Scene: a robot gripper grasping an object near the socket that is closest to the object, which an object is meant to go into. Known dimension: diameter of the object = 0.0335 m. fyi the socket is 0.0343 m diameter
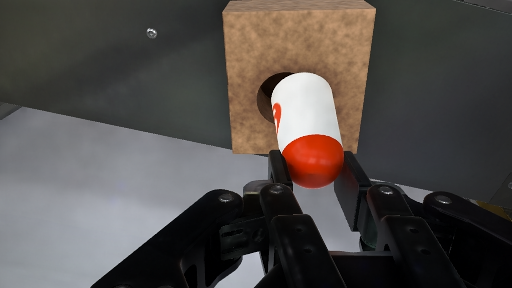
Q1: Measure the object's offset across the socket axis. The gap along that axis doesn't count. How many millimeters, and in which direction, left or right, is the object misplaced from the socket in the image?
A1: 9.0 mm, right

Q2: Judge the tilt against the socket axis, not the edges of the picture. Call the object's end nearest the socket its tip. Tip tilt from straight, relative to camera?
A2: 15.3° toward the camera.

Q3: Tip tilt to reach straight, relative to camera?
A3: 15.3° away from the camera.

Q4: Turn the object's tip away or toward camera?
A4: away

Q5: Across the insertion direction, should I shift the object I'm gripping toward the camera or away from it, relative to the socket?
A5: I should shift it away from the camera.

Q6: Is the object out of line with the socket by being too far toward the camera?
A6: Yes
